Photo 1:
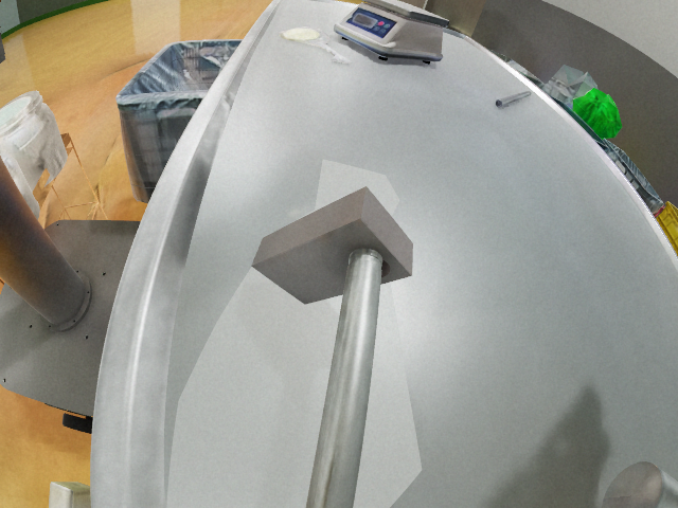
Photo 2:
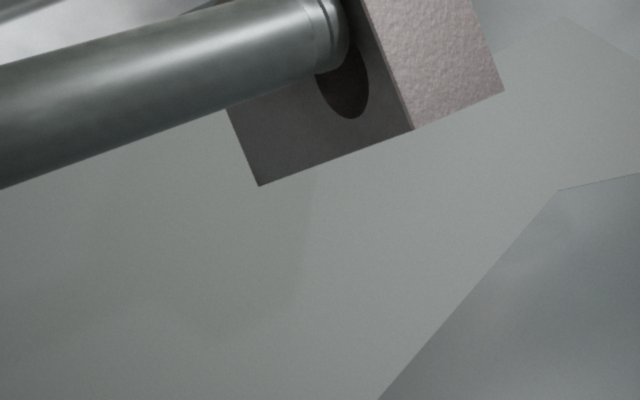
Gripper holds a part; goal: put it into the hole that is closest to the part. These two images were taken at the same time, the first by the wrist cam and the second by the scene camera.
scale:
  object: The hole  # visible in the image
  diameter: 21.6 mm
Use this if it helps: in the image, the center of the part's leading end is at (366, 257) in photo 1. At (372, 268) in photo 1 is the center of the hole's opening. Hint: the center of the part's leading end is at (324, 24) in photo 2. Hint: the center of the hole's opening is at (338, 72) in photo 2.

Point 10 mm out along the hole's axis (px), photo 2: (301, 85)

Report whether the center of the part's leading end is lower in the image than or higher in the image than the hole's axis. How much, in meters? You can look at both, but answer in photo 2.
0.0107 m higher

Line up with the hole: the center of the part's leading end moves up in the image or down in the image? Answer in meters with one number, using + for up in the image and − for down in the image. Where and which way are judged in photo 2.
-0.0107
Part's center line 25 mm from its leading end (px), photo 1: (361, 295)
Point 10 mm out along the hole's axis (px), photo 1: (370, 281)
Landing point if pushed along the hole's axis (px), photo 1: (366, 257)
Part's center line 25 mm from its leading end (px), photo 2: (223, 56)
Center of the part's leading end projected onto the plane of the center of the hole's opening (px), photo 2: (325, 24)

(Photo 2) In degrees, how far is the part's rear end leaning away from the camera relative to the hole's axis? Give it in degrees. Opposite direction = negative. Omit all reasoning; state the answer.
-1
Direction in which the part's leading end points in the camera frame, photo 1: [0.15, -0.78, 0.61]

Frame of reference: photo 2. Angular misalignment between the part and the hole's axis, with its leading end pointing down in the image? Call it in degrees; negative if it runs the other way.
-1
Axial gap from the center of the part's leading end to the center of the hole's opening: 0.0003 m

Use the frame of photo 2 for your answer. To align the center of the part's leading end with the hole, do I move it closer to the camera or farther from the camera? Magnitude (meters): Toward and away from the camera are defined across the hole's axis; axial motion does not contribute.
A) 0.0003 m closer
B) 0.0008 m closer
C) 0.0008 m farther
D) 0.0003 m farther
C

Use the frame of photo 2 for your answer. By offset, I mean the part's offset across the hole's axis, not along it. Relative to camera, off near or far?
Near
